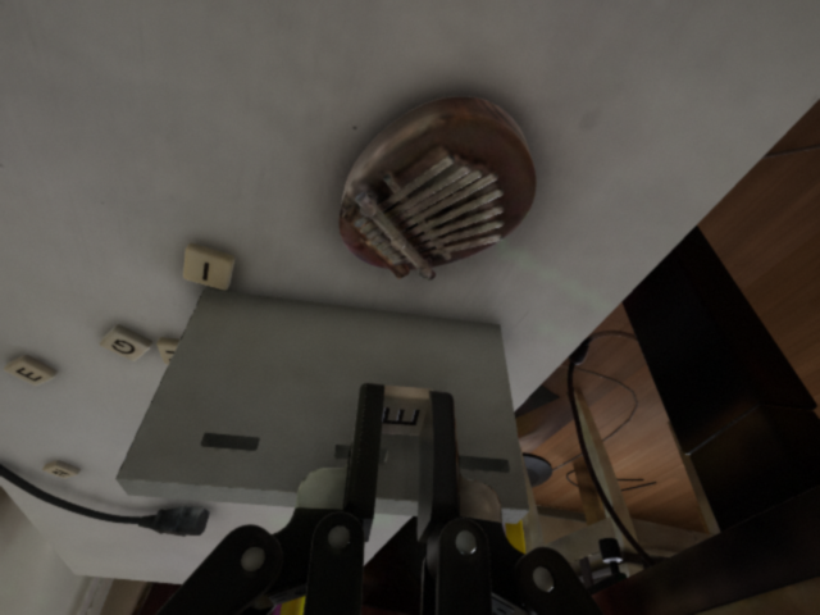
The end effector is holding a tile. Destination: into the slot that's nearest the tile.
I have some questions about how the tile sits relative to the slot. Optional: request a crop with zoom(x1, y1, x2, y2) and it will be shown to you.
zoom(320, 330, 480, 490)
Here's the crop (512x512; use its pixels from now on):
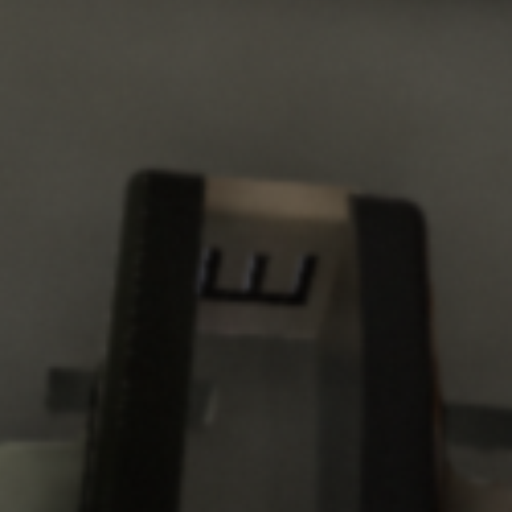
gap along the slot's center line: 24 mm
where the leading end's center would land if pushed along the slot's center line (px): (213, 419)
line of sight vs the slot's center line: 25.3°
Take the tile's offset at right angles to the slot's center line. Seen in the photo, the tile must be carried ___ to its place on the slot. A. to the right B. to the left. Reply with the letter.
B
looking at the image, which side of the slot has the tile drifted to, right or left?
right
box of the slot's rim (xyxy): [42, 366, 216, 425]
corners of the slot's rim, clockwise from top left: (48, 366), (216, 381), (213, 425), (42, 410)
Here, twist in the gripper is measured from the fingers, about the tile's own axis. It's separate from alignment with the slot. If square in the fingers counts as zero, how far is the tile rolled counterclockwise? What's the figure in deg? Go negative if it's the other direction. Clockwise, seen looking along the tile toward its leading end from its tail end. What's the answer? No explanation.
1.8
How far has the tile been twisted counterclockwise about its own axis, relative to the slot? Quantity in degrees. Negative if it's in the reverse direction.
1.6
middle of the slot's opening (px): (130, 395)
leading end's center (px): (242, 318)
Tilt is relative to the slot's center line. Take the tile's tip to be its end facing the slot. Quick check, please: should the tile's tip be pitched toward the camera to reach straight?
No
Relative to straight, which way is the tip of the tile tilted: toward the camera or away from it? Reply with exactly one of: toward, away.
toward
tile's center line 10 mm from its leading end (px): (255, 258)
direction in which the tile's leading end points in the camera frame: [-0.15, 0.77, 0.62]
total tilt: 7.7°
